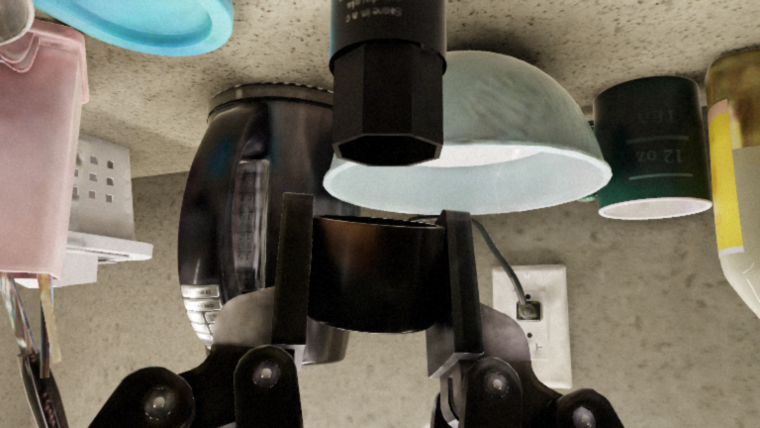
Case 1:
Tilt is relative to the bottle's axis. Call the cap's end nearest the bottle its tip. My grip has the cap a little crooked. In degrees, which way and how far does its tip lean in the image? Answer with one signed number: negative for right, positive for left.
-5°

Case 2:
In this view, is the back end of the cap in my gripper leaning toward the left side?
Yes

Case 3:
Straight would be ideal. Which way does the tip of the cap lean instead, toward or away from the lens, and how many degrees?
Toward the lens, 14°

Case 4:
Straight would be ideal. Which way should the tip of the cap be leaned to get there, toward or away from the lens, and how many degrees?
Away from the lens, 14°

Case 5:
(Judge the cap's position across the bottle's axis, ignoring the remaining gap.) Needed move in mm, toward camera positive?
5.7 mm

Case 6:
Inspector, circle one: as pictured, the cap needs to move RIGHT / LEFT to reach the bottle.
Right
